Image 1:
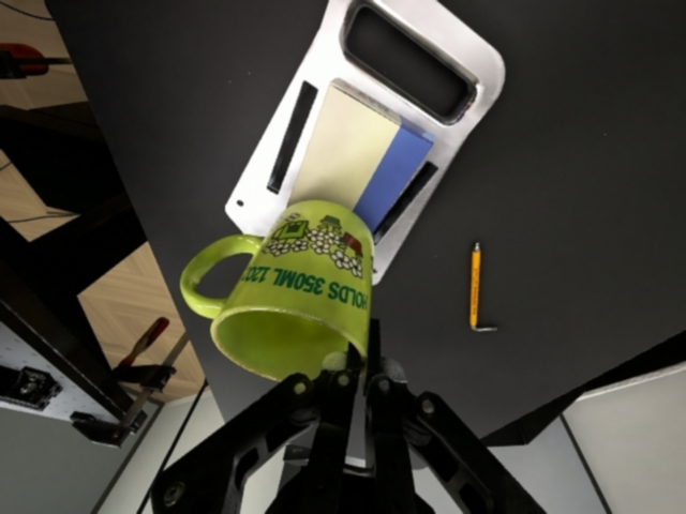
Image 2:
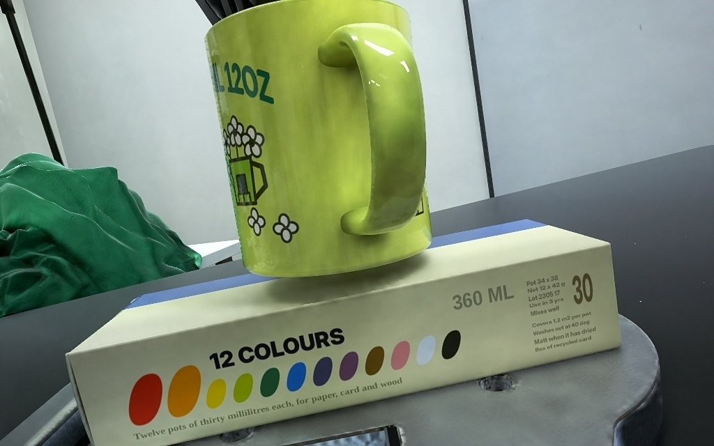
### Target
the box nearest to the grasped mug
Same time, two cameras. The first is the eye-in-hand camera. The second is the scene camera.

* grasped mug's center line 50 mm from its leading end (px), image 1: [308, 290]
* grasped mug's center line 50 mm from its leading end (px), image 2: [323, 141]
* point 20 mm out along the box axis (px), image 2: [332, 229]
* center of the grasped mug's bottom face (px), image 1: [323, 244]
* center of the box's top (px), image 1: [321, 236]
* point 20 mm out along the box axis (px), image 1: [316, 250]
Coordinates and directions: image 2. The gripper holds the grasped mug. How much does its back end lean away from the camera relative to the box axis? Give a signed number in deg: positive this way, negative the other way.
1
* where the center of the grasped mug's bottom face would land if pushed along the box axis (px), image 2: [342, 270]
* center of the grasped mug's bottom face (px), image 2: [338, 253]
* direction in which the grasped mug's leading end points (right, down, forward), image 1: [0.14, -0.67, 0.73]
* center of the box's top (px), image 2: [341, 272]
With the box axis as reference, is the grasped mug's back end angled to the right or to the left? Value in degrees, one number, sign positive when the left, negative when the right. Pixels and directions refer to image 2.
-3
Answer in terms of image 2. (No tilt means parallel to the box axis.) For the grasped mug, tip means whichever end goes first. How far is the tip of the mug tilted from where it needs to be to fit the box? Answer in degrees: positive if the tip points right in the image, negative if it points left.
-3°
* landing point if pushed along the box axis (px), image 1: [324, 238]
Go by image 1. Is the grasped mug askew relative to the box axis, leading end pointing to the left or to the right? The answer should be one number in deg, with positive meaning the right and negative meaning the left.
-1
